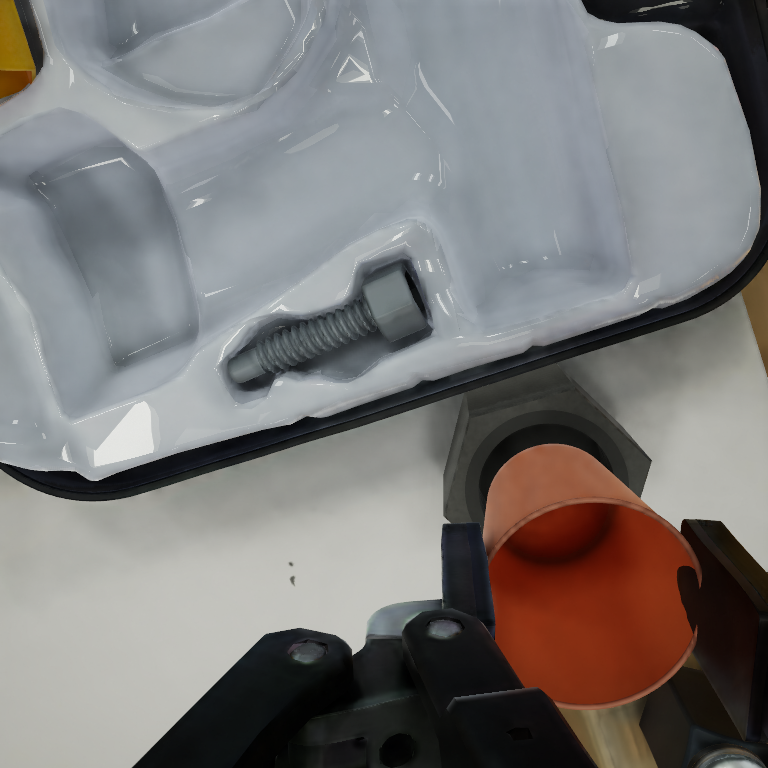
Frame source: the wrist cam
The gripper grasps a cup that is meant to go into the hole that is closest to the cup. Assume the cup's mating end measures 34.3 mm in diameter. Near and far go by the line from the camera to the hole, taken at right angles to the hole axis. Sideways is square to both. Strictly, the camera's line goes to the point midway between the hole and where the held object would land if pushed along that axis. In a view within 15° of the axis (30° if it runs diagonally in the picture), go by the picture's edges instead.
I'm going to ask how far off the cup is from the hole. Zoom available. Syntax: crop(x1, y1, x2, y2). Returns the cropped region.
crop(368, 270, 768, 670)
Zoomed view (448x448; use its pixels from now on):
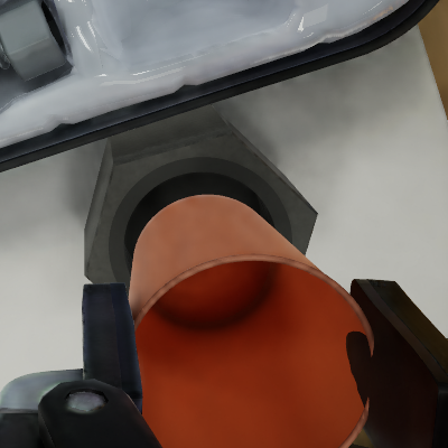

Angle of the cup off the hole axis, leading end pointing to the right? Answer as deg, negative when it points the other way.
0

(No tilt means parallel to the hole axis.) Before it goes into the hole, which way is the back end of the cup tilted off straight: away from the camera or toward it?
The back end is tilted 2° away from the camera.

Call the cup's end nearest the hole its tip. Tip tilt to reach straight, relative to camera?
2° away from the camera.

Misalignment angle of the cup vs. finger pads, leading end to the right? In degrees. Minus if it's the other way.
1

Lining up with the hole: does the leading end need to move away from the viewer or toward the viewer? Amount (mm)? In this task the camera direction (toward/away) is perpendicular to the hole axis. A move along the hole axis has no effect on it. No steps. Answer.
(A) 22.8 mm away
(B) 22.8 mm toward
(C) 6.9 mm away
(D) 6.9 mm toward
C

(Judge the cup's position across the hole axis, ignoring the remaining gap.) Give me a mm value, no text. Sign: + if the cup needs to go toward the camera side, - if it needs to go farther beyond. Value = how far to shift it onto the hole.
-6.9

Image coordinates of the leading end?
(204, 261)

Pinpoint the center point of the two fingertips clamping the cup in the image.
(232, 333)

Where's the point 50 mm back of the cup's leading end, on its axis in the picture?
(248, 371)

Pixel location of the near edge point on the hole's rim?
(173, 176)

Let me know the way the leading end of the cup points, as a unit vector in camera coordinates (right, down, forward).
[0.04, -0.22, 0.97]

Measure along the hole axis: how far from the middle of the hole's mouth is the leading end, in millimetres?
31.2 mm

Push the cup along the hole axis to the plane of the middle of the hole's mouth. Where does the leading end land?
(188, 220)
